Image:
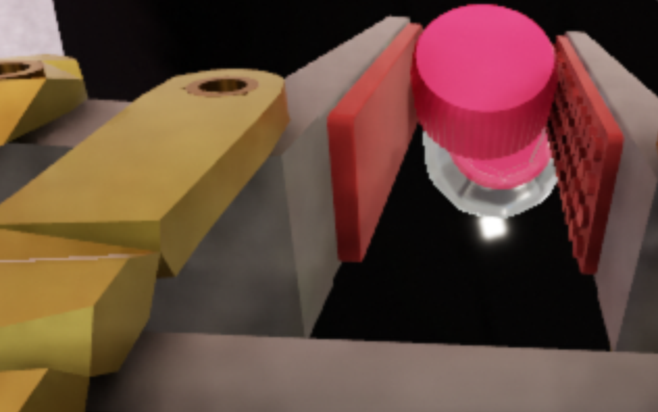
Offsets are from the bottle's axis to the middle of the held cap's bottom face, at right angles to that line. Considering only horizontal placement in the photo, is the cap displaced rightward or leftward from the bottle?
It's displaced leftward.

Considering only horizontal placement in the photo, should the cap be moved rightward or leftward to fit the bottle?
It should be moved rightward.

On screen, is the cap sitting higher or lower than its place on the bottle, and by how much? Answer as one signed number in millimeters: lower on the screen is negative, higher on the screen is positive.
+5 mm

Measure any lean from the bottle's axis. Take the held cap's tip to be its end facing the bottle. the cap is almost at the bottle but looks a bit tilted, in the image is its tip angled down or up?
its tip is angled down.

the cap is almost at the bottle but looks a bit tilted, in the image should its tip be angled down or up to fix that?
its tip should be angled up.

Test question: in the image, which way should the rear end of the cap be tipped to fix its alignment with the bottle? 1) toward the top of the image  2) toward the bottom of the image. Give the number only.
2
